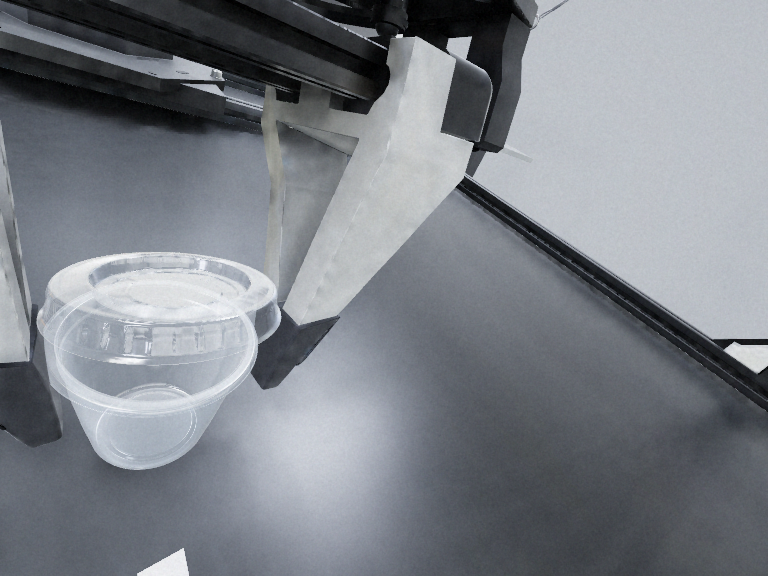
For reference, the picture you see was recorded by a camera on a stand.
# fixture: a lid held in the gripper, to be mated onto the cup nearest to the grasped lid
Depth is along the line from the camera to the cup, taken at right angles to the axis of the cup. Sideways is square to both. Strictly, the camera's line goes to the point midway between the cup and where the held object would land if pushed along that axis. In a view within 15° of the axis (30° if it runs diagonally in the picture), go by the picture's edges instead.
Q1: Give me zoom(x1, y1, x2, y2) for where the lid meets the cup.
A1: zoom(0, 40, 470, 510)
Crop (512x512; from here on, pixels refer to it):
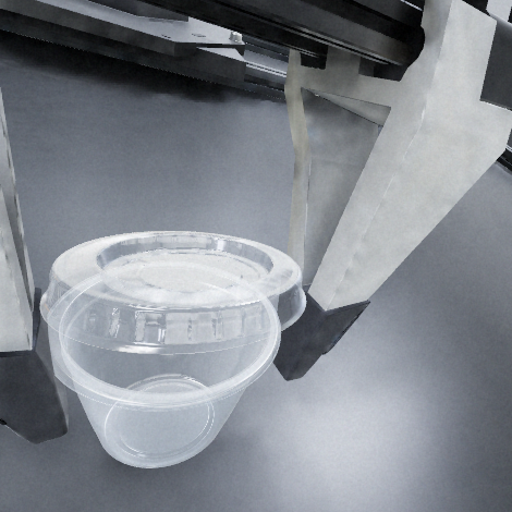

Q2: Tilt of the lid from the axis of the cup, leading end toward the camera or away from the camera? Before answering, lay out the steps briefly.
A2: Leading end at (192, 293)
10 mm back along its center line: (193, 249)
If it were straight, that would be at (197, 255)
The difference has a component of 7.9 px away from the camera
At about 2.88 px/mm, that's 7.9 / 2.88 = 2.7 mm
Its back end leans asin(2.7 / 10) = 16° that way, so its leading end points toward the camera
=> Toward

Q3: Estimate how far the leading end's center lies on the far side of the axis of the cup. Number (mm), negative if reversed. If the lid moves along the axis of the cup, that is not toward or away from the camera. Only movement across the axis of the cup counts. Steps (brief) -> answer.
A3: Leading end at (192, 293), cup at (178, 320)
Gap along the axis ≈ 6.9 mm
Pushed straight on, it lands at (188, 317)
Its miss has a component of 3.1 px away from the camera
Scale that way ≈ 3.22 px/mm
Offset = 3.1 / 3.22 = 1.0 mm
=> 1.0

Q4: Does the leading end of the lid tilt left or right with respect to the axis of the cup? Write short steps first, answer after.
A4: Leading end at (192, 293)
10 mm back along its center line: (193, 249)
If it were straight, that would be at (197, 255)
The difference has a component of 4.8 px left
At about 5.66 px/mm, that's 4.8 / 5.66 = 0.8 mm
Its back end leans asin(0.8 / 10) = 5° that way, so its leading end points right
=> Right

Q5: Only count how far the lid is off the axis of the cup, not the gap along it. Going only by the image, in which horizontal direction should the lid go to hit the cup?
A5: Leftward

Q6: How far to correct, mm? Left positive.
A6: 1.9 mm

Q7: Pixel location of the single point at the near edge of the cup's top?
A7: (165, 407)

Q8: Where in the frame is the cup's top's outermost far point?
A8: (187, 259)

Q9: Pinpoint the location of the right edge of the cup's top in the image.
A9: (282, 325)

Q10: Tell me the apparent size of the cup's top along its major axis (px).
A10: 243

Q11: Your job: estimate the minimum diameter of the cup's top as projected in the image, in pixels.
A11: 147

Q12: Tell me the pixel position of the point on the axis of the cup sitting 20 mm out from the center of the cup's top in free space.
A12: (187, 244)

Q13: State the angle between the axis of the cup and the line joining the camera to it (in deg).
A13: 46

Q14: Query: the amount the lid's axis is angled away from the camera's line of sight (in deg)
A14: 65

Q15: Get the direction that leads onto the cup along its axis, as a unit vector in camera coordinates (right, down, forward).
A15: [-0.38, 0.78, 0.49]
